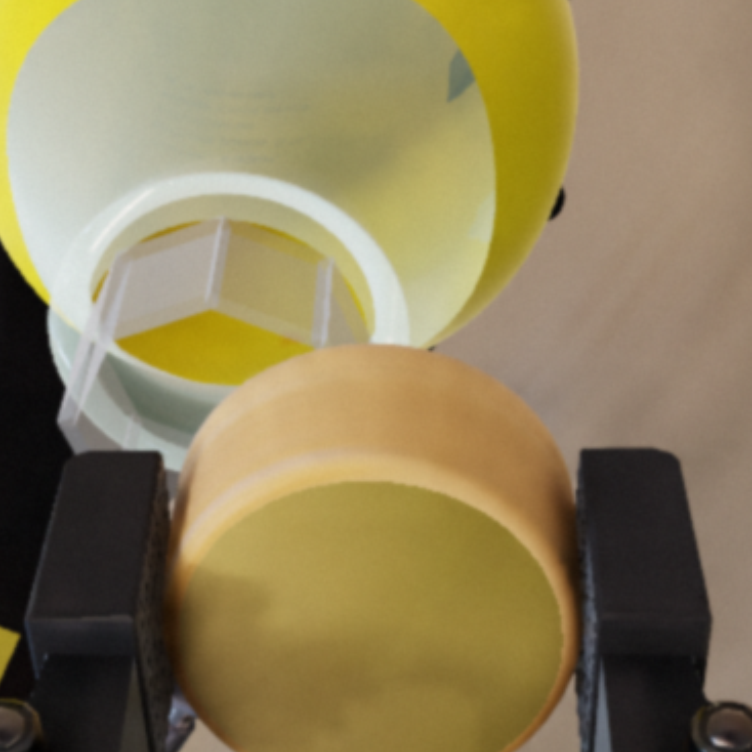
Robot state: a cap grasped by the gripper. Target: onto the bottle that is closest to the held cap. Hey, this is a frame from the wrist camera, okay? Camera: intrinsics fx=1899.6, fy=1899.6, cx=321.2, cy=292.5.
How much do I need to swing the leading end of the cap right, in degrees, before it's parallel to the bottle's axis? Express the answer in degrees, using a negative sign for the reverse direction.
-1
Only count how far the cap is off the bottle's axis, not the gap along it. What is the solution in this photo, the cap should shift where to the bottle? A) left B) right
A
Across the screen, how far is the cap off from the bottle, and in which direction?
13.4 mm to the right
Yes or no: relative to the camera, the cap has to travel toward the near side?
Yes
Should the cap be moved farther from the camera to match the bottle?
No
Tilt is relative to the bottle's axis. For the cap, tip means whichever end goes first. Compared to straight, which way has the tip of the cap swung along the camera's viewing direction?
Away from the camera
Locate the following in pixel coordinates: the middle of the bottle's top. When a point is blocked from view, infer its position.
[215, 427]
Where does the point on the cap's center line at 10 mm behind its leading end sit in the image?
[371, 589]
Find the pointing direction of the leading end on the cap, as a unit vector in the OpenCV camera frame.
[0.04, -0.46, 0.89]
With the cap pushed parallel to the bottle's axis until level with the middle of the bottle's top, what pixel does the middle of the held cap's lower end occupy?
[376, 451]
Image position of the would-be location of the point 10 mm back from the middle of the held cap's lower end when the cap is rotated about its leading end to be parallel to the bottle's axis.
[372, 598]
